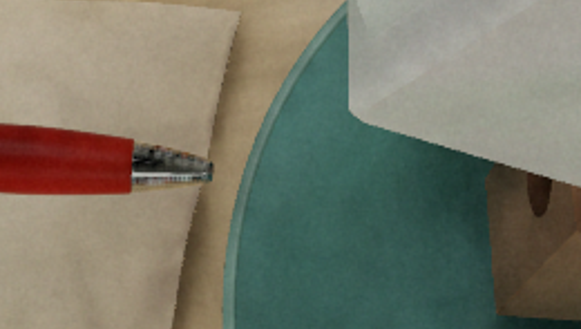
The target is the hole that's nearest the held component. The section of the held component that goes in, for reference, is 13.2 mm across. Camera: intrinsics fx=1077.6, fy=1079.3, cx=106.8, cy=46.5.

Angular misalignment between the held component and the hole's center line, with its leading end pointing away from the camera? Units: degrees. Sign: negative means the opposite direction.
+2
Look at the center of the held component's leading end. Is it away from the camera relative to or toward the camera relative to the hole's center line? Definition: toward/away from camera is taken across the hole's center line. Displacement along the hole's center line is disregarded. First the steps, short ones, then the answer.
Leading end at [213, 171], hole at [539, 175]
Gap along the axis ≈ 57.0 mm
Pushed straight in, it lands at [529, 189]
Its miss has a component of 9.4 px away from the camera
Scale that way ≈ 1.65 px/mm
Offset = 9.4 / 1.65 = 5.7 mm
So: away
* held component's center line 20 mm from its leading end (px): [106, 164]
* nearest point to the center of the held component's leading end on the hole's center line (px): [213, 157]
